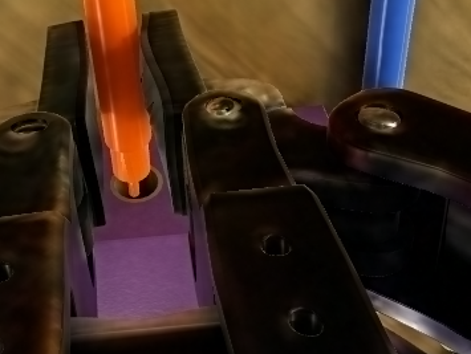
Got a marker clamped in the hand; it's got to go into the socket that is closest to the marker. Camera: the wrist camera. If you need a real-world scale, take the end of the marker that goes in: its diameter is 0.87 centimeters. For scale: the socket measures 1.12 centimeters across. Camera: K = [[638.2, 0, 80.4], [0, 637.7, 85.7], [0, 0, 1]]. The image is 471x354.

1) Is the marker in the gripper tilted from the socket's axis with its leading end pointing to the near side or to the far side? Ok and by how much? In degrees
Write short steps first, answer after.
If it were straight, the marker would be seen about 42° from end-on
It's seen about 41° from end-on
Its back end leans 42 - 41 = 1° to the near side, so its leading end points to the far side
=> 1° to the far side

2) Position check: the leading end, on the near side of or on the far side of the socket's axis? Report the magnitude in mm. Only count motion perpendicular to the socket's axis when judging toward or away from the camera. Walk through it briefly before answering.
Leading end at (134, 195), socket at (136, 182)
Gap along the axis ≈ 5.1 mm
Pushed straight in, it lands at (136, 209)
Its miss has a component of 26.6 px to the near side
Scale that way ≈ 3.04 px/mm
Offset = 26.6 / 3.04 = 8.8 mm
=> 8.8 mm to the near side

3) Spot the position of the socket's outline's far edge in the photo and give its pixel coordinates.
(133, 166)

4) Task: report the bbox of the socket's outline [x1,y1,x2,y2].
[114, 166, 158, 199]
